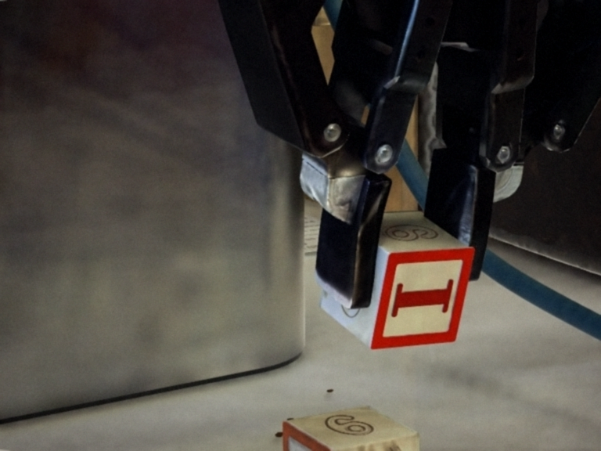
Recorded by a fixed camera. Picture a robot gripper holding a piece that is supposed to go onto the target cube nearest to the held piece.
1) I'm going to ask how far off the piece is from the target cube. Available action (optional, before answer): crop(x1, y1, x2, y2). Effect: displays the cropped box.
crop(240, 141, 550, 451)
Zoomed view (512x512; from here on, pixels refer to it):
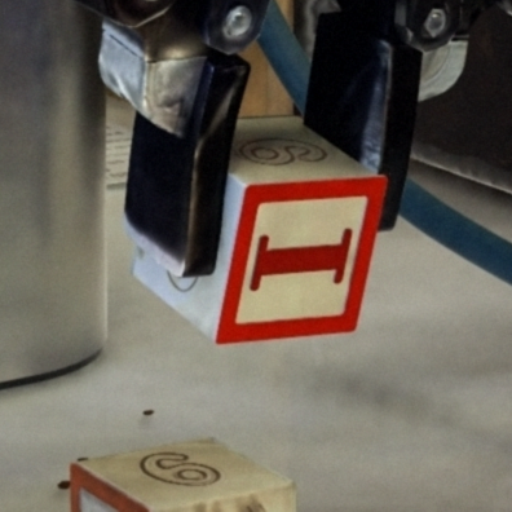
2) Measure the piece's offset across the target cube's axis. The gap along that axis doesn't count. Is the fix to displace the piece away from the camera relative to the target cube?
Yes
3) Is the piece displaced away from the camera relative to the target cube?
No
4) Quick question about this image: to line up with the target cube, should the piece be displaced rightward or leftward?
It should be displaced leftward.
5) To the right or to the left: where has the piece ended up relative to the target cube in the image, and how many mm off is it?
To the right, 10.6 mm
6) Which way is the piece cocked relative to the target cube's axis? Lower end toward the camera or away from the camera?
away
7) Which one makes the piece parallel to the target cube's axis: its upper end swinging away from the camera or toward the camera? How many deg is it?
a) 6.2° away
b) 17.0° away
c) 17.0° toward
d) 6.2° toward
a
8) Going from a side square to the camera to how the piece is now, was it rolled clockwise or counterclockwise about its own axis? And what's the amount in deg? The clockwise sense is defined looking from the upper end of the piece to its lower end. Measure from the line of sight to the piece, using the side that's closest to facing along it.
counterclockwise, 35.2°
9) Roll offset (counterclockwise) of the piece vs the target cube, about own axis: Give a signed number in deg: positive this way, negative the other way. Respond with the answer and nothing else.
+1.2
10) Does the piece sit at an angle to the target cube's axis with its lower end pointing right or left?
left
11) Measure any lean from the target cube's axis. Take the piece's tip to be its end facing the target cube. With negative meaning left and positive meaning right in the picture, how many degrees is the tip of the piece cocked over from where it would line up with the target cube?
-9.2°
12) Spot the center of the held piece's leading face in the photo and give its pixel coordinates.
(241, 303)
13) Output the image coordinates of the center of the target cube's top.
(182, 471)
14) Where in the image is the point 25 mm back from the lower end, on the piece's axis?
(265, 172)
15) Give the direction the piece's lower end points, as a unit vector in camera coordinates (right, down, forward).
[-0.15, 0.93, 0.33]
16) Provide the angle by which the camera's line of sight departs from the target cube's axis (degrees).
70.9°
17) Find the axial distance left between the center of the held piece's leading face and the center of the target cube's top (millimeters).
33.0 mm
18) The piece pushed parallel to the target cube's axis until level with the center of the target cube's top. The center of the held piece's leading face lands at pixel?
(240, 480)
